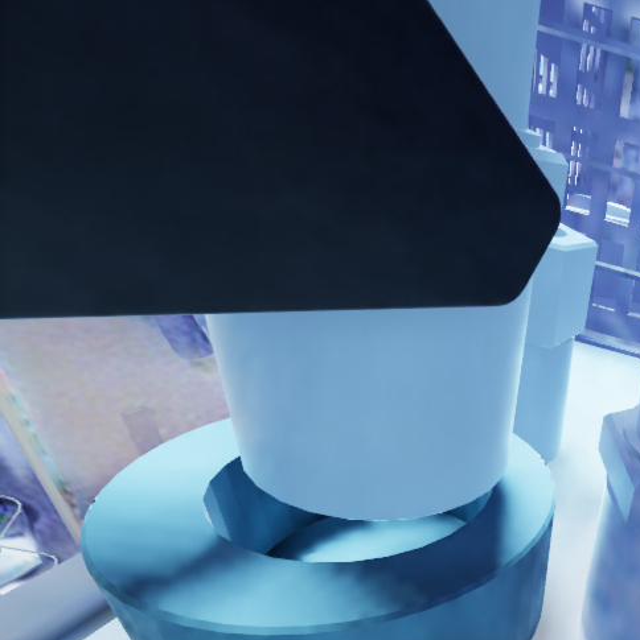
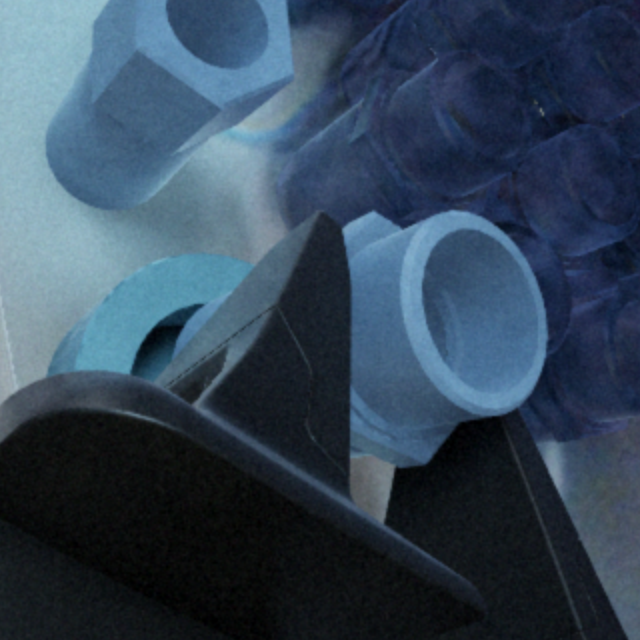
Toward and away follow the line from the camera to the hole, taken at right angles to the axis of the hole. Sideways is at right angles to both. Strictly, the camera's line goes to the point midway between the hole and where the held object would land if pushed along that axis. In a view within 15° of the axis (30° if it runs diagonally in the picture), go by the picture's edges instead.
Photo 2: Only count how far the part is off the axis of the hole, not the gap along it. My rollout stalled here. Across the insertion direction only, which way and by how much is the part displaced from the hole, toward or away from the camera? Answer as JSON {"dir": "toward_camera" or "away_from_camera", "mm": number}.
{"dir": "away_from_camera", "mm": 3.5}
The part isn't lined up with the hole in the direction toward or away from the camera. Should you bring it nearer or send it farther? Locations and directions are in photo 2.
Nearer
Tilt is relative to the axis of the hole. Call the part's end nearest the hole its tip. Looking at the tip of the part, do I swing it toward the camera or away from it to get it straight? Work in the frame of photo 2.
Away
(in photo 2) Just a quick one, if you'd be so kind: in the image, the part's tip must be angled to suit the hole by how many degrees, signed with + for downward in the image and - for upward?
+2°
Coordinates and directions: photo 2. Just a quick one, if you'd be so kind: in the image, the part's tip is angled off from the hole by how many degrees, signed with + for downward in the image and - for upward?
-2°
